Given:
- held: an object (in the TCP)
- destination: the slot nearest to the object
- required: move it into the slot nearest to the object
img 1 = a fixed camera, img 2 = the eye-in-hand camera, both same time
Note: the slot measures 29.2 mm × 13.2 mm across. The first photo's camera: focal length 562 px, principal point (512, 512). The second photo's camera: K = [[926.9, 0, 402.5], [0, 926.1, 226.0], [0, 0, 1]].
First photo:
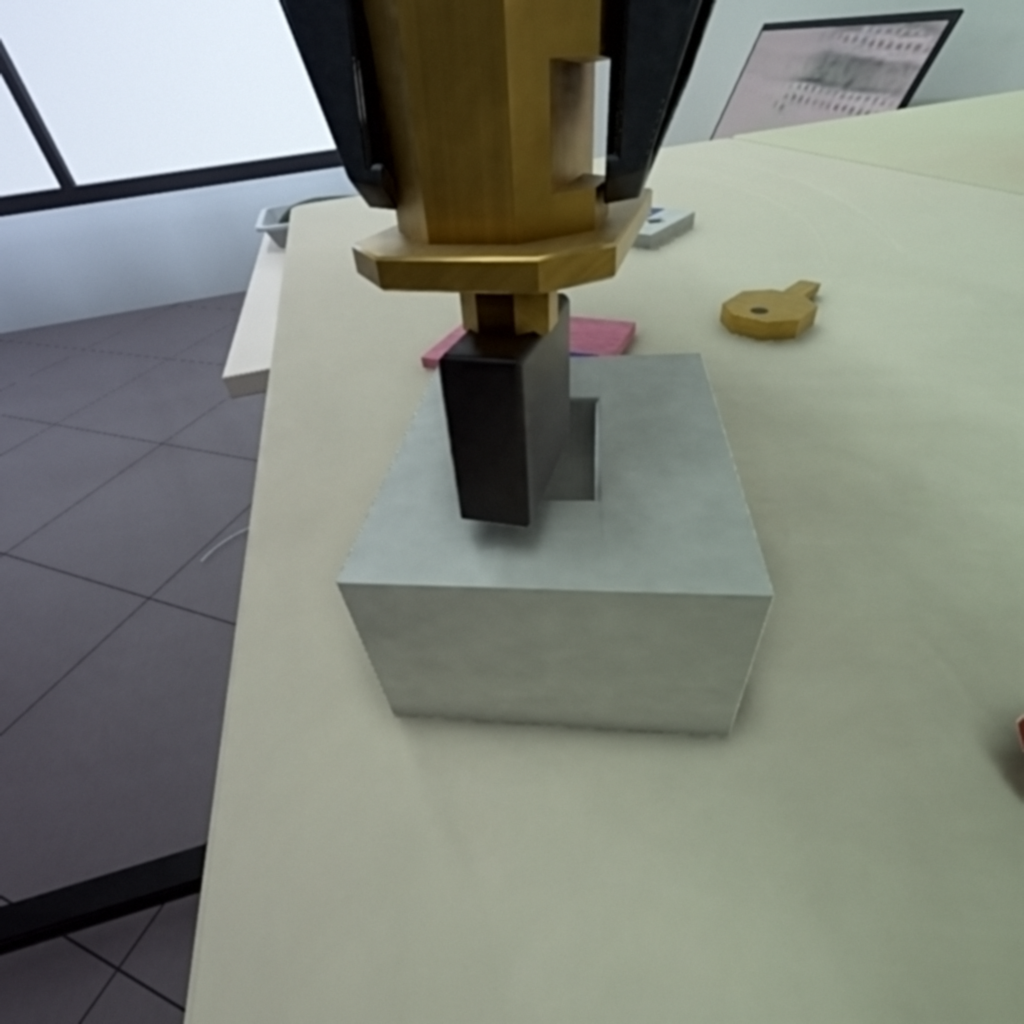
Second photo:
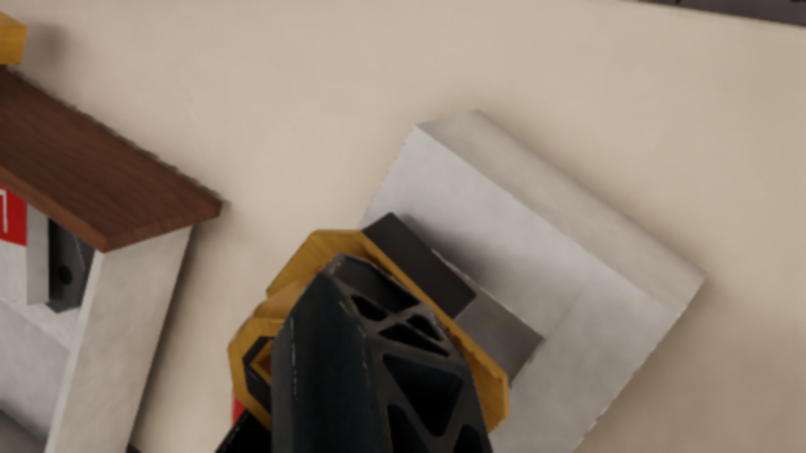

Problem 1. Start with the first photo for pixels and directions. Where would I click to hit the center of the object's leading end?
(519, 475)
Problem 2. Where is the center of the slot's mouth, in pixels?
(557, 442)
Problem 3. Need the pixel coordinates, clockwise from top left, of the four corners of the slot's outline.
(524, 399), (598, 397), (598, 498), (505, 498)
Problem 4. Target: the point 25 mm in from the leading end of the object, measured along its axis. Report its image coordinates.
(509, 302)
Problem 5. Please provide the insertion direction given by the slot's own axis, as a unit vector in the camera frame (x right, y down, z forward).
[0.09, 0.76, 0.65]
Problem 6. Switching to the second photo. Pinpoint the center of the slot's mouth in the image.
(472, 319)
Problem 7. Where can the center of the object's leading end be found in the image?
(421, 266)
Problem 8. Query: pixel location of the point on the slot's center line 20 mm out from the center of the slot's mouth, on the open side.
(431, 349)
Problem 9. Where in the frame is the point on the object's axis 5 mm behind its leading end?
(412, 274)
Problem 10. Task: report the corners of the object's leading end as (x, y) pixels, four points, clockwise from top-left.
(391, 208), (480, 294), (451, 324), (365, 239)
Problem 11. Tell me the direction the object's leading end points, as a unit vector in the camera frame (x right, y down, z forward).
[0.41, -0.27, 0.87]
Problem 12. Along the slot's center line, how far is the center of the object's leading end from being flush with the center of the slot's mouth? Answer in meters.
0.004 m
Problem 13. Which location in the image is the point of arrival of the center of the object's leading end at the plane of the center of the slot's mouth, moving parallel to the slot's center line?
(429, 262)
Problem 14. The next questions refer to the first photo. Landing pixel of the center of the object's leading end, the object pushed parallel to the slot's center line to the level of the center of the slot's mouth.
(521, 496)
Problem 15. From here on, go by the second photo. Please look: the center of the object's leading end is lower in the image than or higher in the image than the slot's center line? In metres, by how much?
higher, 0.011 m
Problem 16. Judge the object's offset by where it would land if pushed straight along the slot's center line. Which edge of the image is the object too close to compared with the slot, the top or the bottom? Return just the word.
top
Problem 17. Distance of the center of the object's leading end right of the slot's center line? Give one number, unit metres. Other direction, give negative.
-0.010
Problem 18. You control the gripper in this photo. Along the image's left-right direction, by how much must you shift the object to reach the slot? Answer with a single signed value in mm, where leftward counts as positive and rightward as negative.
-10 mm
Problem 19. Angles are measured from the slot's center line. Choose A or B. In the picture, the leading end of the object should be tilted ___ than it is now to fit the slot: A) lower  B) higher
A
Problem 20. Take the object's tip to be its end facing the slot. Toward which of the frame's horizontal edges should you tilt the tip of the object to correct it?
Toward the bottom edge
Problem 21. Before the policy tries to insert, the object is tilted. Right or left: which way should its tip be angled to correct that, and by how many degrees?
Right, 3 degrees
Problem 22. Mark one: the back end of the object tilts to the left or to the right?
right
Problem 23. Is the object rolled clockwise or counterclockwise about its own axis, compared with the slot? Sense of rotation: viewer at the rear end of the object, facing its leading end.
clockwise
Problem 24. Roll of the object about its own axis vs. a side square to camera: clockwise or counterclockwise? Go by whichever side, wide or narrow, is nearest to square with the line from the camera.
counterclockwise
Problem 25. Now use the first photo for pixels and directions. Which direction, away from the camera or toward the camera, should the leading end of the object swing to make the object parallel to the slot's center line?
away
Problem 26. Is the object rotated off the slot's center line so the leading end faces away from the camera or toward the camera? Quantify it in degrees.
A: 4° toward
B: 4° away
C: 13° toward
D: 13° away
A
